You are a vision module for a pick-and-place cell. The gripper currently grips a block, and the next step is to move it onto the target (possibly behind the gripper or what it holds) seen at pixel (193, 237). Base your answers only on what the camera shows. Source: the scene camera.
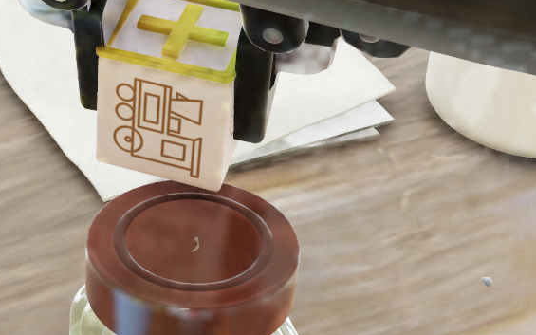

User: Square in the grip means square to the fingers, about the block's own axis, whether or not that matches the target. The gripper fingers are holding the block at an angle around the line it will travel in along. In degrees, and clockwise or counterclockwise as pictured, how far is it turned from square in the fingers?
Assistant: 2 degrees, clockwise

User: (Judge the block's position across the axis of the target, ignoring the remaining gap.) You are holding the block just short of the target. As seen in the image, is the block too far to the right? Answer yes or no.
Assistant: No

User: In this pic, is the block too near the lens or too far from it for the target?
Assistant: Too far

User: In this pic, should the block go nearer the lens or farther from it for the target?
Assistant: Nearer

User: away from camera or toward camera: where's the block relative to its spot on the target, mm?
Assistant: away from camera, 29.7 mm

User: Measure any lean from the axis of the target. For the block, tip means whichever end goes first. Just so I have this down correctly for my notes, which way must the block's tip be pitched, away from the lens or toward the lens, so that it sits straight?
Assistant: Toward
